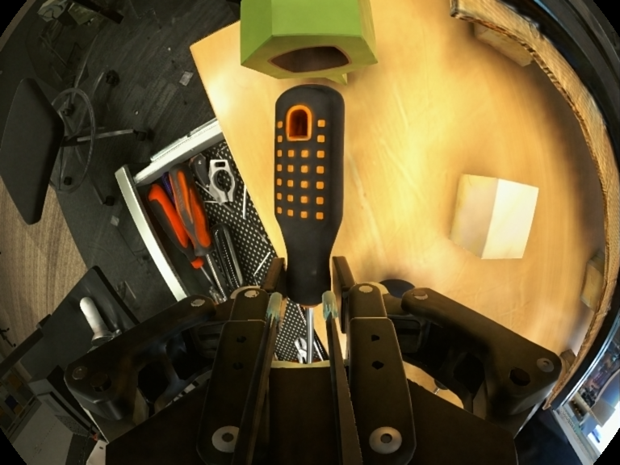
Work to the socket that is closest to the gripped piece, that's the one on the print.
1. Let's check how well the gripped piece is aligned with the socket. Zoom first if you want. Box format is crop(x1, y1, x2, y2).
crop(120, 0, 470, 350)
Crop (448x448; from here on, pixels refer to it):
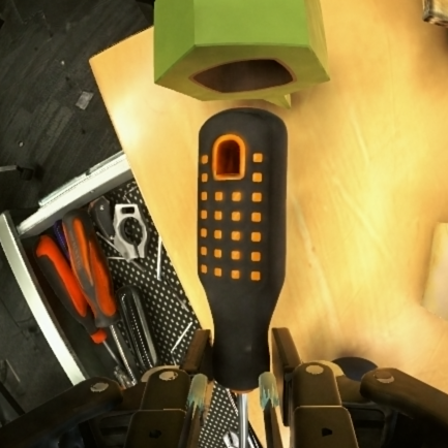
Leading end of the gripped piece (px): (245, 108)
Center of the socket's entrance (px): (244, 77)
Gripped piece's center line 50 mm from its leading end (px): (244, 245)
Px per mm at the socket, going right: 2.7
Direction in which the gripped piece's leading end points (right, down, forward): [0.01, -0.96, -0.28]
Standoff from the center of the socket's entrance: 13 mm
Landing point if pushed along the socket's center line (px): (243, 75)
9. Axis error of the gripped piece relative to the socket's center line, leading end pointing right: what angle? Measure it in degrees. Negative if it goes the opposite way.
3.5
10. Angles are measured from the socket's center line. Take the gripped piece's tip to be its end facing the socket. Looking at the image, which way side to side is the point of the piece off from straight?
Right
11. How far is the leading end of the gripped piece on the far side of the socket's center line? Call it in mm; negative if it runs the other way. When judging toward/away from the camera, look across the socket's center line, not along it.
-3
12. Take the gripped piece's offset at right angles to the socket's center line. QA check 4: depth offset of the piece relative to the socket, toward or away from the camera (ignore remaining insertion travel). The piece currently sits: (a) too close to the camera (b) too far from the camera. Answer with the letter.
a
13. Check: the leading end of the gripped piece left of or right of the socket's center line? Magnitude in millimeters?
0 mm
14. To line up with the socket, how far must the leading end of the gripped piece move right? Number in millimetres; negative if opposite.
0
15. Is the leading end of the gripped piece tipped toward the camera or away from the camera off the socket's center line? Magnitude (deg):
Away, 1.1°
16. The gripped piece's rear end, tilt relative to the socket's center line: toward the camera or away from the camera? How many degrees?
Toward, 1.1°
